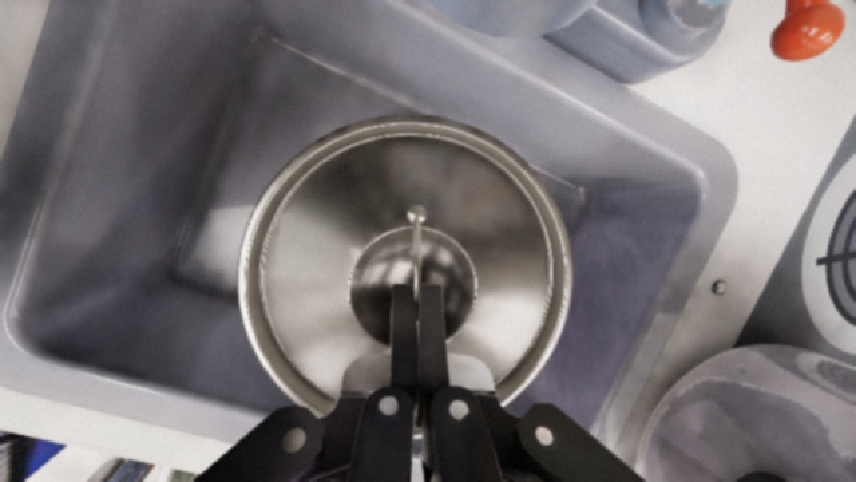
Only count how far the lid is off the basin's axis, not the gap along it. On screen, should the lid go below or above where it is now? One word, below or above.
above
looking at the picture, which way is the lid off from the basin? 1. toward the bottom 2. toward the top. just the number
1
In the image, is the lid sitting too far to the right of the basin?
Yes
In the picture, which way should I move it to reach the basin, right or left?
left
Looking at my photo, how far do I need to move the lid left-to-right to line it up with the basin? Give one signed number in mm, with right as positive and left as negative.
-2.7 mm
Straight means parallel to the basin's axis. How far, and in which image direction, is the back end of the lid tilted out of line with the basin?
3.1° to the left
